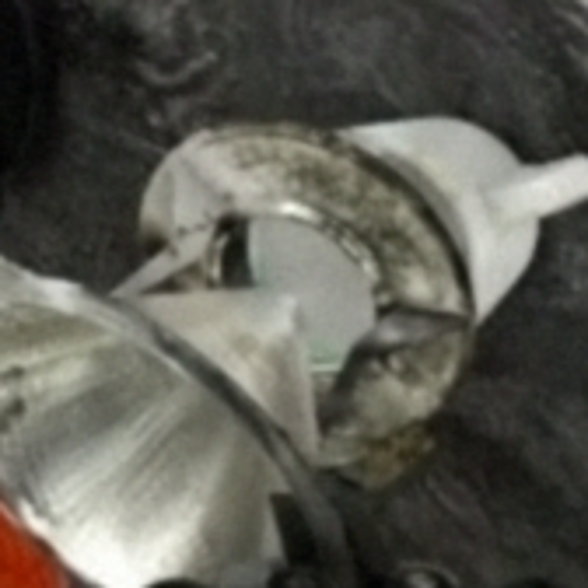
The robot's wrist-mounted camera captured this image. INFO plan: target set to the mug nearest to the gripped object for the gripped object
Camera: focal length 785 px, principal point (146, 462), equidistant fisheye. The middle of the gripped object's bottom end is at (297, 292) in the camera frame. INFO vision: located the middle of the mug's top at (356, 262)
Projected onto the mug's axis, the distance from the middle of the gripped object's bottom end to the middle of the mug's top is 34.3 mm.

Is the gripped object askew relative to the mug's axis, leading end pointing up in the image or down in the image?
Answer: up

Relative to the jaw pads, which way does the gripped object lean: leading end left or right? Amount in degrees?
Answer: 32° right

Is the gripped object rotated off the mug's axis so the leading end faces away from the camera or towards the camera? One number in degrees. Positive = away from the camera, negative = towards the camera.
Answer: -6

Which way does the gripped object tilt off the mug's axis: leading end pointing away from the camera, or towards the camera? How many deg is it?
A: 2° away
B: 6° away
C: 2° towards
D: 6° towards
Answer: D

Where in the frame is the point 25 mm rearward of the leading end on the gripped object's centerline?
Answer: (253, 344)

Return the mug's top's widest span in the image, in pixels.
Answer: 262

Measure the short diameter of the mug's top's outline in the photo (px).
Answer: 222

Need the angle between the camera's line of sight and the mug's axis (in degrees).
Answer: 30

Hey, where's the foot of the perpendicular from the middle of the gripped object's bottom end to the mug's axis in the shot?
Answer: (301, 294)

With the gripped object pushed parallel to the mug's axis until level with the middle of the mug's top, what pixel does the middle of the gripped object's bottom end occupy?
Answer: (352, 260)
